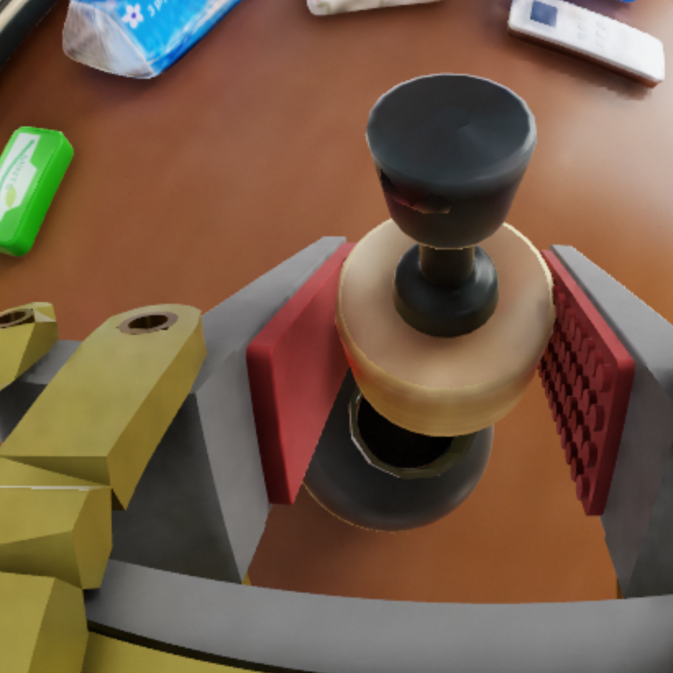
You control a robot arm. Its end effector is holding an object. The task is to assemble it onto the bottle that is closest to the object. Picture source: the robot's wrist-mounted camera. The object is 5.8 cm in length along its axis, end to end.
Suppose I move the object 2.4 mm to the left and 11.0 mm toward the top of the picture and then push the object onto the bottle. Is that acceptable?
No. That move goes the wrong way. Swing the object's tail end 10° to the right and 14° toward the bottom of the picture, pivoting on its leading end. Shift the object 2.4 mm to the left and 11.0 mm toward the bottom of the picture. Then slide it straight on.
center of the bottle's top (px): (415, 413)
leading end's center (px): (443, 348)
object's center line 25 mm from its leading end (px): (445, 280)
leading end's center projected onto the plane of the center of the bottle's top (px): (425, 368)
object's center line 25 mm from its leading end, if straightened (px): (473, 315)
